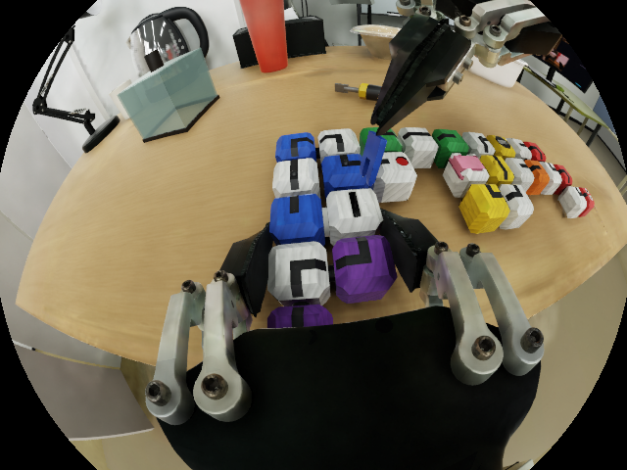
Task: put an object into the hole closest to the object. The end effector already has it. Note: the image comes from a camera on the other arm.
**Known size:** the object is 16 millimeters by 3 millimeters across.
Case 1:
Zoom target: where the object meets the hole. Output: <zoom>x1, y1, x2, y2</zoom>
<zoom>310, 120, 430, 240</zoom>
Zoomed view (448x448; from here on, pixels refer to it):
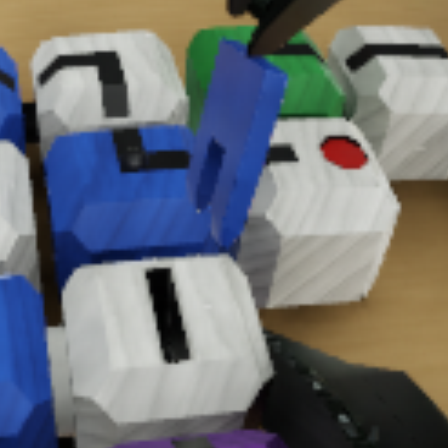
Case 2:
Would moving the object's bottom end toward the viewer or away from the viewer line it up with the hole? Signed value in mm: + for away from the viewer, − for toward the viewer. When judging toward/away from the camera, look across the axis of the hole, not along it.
-1.0
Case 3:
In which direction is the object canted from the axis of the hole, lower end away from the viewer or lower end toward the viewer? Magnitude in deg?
23° toward
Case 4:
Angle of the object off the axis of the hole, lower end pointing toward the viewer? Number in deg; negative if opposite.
23
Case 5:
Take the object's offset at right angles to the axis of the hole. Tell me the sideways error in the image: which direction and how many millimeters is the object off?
Right, 4.1 mm
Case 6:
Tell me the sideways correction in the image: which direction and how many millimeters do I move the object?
Left, 4.1 mm
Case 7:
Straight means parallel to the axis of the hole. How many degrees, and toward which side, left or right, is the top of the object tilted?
9 degrees, right
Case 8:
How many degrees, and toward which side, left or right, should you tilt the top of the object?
9 degrees, left
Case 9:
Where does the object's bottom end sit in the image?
(207, 223)
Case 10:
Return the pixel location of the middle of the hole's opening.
(167, 310)
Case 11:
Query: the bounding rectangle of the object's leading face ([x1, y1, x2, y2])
[183, 198, 233, 252]
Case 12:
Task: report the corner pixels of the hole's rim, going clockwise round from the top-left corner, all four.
(144, 267), (170, 265), (191, 357), (163, 360)
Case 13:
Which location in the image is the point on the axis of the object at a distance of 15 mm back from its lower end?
(238, 112)
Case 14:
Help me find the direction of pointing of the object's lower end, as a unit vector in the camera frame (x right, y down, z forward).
[-0.15, 0.78, 0.61]
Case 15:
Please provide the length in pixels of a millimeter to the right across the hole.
7.0
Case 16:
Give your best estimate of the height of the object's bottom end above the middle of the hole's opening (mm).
17.0
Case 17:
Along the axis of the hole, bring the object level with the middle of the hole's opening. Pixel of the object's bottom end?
(196, 308)
